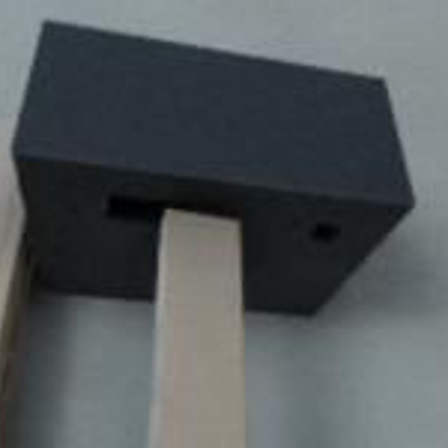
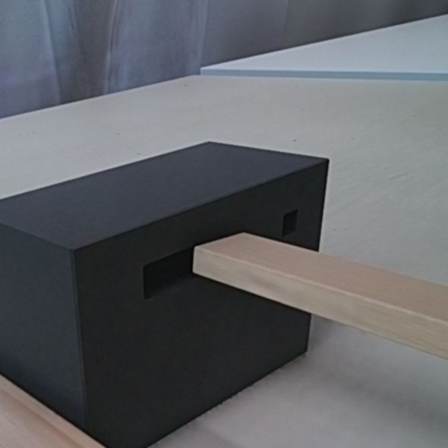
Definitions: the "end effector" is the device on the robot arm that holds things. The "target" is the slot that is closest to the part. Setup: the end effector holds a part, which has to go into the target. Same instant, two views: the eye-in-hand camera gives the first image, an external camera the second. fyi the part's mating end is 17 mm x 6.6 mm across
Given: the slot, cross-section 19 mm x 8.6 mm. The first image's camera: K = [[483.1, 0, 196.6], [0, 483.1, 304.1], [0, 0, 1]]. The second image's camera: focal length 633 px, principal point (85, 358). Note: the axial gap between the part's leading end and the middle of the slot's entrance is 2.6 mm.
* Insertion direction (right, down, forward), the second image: [-0.63, -0.35, 0.70]

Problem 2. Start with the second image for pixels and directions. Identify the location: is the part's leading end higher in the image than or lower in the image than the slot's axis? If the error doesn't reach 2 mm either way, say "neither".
Higher

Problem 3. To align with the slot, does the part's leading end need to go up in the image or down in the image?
Down

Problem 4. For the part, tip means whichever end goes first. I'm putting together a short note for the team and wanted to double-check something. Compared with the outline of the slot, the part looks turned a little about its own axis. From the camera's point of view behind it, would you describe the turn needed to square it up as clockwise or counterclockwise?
Counterclockwise
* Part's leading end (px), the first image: (200, 222)
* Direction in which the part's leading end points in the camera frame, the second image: [-0.62, -0.35, 0.70]
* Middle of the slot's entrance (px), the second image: (174, 271)
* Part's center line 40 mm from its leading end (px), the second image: (383, 301)

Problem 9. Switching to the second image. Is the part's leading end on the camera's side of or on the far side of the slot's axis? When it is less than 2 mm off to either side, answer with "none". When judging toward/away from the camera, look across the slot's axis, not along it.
Far side

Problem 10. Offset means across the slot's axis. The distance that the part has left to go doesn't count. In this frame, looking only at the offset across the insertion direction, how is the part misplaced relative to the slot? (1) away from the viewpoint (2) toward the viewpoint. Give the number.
1
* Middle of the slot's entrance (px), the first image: (147, 211)
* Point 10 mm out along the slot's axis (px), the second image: (207, 283)

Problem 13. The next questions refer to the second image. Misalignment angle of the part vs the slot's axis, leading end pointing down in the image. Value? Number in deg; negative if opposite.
0
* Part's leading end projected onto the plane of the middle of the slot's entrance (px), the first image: (200, 213)
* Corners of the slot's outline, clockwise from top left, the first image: (105, 194), (192, 204), (186, 227), (105, 218)
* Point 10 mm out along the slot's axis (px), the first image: (145, 248)

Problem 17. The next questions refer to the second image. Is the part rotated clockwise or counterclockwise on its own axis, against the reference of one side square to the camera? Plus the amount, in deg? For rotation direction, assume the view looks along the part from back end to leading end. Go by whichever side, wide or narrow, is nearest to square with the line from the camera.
Counterclockwise, 22°
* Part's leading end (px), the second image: (218, 251)
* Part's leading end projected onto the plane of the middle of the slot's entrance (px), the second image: (209, 249)
